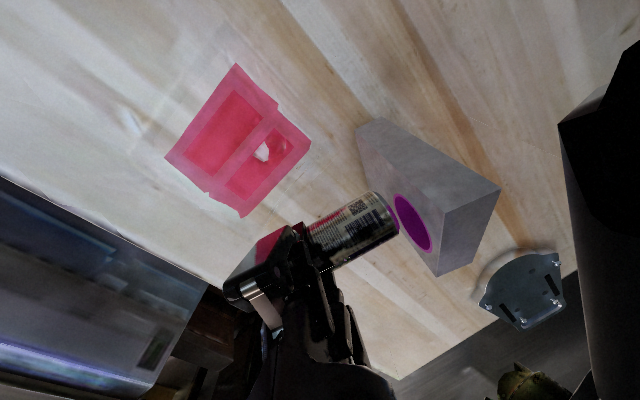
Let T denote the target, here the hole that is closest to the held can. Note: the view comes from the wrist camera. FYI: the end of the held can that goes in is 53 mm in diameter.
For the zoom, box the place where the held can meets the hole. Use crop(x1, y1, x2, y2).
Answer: crop(260, 80, 500, 320)
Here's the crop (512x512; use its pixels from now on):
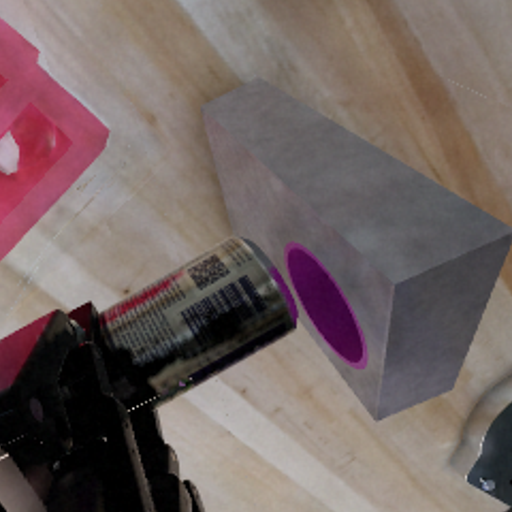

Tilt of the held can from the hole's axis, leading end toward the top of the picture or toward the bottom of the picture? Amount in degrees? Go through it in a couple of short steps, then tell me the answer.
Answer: Leading end at (269, 278)
50 mm back along its center line: (178, 329)
If it were straight, that would be at (174, 321)
The difference has a component of 9.3 px toward the bottom of the picture
At about 2.11 px/mm, that's 9.3 / 2.11 = 4.4 mm
Its back end leans asin(4.4 / 50) = 5° that way, so its leading end points toward the top of the picture
Answer: 5 degrees up

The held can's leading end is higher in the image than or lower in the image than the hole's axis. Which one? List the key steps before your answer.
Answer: Leading end at (269, 278), hole at (321, 303)
Gap along the axis ≈ 15.1 mm
Pushed straight in, it lands at (299, 264)
Its miss has a component of 44.7 px toward the top of the picture
Scale that way ≈ 2.2 px/mm
Offset = 44.7 / 2.2 = 20.3 mm
Answer: Higher

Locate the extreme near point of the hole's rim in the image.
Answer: (343, 298)

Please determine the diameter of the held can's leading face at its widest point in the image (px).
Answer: 99

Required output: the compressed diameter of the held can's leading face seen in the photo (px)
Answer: 21

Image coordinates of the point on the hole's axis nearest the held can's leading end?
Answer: (290, 317)

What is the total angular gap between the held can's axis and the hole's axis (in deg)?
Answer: 5
